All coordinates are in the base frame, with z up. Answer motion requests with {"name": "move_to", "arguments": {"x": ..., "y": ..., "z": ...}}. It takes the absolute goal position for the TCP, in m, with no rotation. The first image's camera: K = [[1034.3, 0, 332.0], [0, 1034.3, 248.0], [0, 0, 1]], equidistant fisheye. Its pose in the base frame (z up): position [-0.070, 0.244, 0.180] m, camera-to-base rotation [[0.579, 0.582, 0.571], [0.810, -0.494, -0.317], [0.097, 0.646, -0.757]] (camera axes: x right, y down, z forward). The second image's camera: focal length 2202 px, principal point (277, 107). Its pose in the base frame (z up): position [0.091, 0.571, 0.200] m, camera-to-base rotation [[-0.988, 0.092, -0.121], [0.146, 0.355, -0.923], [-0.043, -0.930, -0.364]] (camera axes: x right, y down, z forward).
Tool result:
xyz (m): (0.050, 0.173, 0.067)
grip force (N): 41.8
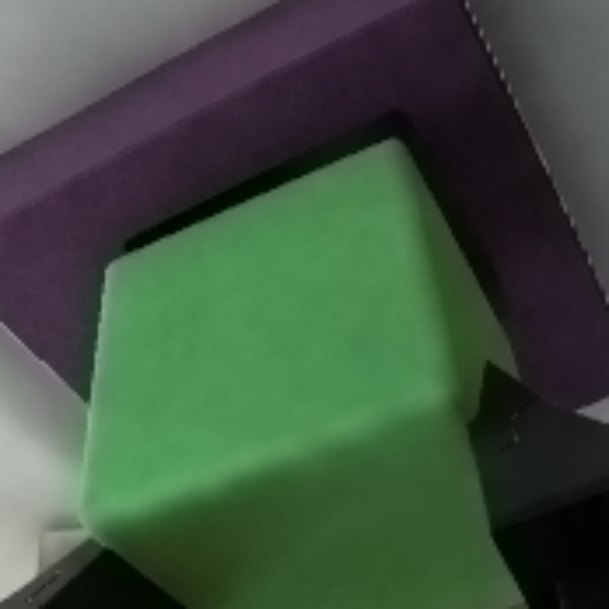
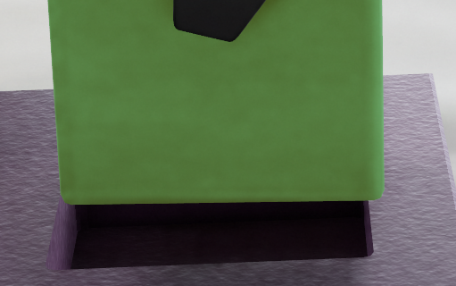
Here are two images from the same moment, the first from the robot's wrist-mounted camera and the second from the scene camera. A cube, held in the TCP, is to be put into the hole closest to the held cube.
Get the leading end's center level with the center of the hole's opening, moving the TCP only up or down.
{"name": "move_to", "arguments": {"x": 0.050, "y": 0.173, "z": 0.057}}
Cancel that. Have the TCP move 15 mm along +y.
{"name": "move_to", "arguments": {"x": 0.050, "y": 0.188, "z": 0.067}}
